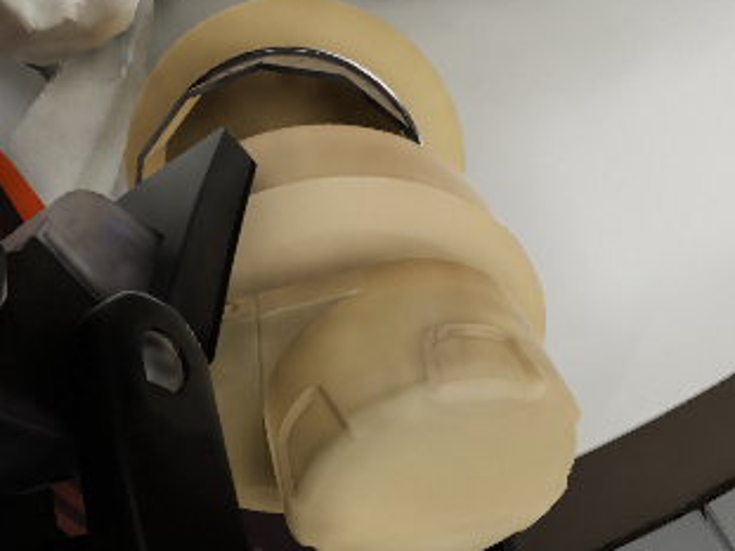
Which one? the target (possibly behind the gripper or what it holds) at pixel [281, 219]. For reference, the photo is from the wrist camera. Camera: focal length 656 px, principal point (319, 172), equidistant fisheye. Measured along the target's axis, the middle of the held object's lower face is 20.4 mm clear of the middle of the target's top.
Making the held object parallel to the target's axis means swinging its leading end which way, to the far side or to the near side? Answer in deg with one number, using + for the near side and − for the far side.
-9
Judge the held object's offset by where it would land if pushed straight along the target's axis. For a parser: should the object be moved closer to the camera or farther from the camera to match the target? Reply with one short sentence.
It should be moved closer to the camera.
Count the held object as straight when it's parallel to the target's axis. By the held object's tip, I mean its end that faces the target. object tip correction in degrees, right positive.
11
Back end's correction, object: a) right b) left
b
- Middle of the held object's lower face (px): (316, 307)
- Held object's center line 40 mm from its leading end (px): (358, 483)
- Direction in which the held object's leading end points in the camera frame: [-0.14, -0.41, 0.90]
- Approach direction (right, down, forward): [0.03, -0.24, 0.97]
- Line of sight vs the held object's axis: 37°
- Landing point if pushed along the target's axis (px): (319, 264)
